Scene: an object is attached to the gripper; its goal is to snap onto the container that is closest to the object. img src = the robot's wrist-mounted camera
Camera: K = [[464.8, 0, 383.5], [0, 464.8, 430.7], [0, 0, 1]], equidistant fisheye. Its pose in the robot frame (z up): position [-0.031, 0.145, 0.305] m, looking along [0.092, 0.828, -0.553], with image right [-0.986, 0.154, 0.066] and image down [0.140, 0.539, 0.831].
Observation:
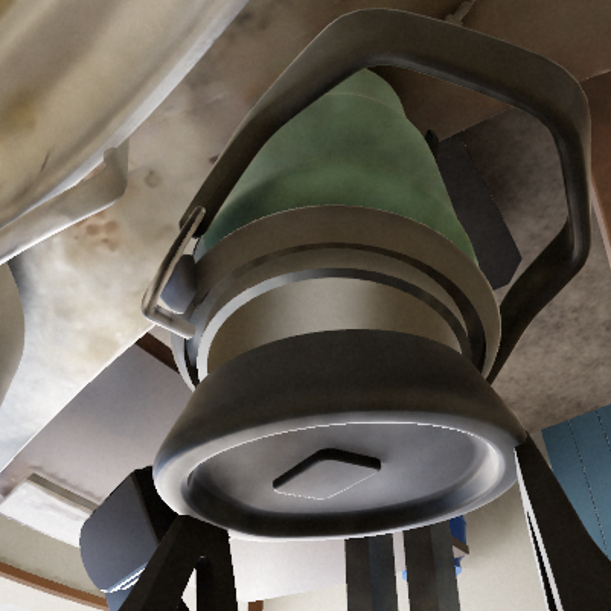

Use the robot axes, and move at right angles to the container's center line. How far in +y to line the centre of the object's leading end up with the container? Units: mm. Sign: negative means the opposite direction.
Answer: -6.7
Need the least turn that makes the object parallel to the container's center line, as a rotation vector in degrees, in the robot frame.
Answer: [8, 1, 0]
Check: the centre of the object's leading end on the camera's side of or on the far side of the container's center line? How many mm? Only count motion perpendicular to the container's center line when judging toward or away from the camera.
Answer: far side, 7.0 mm
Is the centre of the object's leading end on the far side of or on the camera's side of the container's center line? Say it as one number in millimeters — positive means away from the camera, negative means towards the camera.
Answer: +7.0
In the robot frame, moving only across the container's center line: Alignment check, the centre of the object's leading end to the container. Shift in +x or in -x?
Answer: -x
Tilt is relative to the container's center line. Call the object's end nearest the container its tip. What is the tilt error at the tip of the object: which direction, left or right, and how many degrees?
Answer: Left, 3°
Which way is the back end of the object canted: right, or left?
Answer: It's canted right.
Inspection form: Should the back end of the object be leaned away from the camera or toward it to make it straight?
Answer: The back end should be leaned 7° toward the camera.
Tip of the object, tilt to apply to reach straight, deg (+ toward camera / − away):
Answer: -7°
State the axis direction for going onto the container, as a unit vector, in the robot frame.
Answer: [0.00, 0.00, -1.00]
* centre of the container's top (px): (334, 381)
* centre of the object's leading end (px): (333, 425)
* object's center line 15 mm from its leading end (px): (338, 481)
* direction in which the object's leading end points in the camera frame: [-0.11, -0.89, 0.43]
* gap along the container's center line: 8.3 mm
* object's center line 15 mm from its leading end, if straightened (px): (334, 478)
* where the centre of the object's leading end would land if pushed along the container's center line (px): (333, 398)
